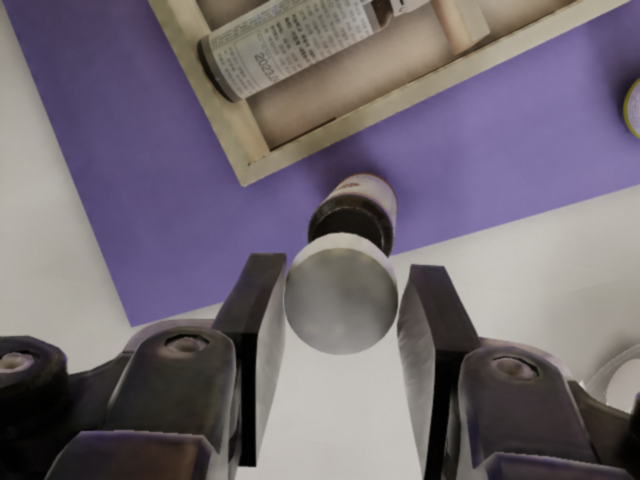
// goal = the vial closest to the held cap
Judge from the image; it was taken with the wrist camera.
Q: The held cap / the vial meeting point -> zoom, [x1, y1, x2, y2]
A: [240, 170, 450, 380]
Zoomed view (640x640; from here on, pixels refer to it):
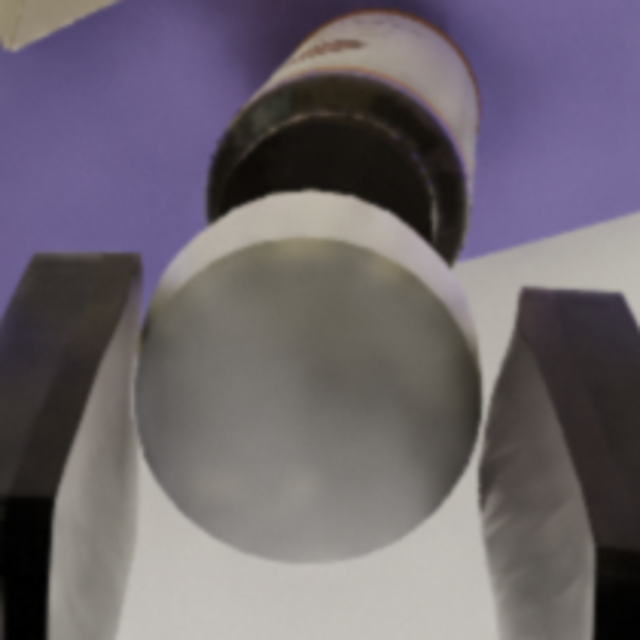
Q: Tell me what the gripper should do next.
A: Swing the held cap's tail end 5° to the left, pivoting on its leading end. Shift the held cap 1.8 mm to the left and 0.9 mm toward the top of the picture. Then push it straight on.
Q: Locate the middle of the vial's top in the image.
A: (324,229)
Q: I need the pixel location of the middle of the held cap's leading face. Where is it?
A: (309,338)
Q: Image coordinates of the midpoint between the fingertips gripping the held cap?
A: (304,407)
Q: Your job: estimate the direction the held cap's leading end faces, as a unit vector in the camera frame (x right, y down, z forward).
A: [0.06, -0.23, 0.97]
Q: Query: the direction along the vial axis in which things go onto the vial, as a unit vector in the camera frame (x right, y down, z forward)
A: [0.14, -0.22, 0.97]
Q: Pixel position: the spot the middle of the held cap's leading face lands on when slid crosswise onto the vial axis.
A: (283,323)
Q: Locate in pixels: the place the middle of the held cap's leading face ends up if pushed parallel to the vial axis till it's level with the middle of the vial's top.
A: (345,240)
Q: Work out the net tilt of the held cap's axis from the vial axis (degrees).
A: 5°
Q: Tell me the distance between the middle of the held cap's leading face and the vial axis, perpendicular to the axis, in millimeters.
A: 2.0 mm
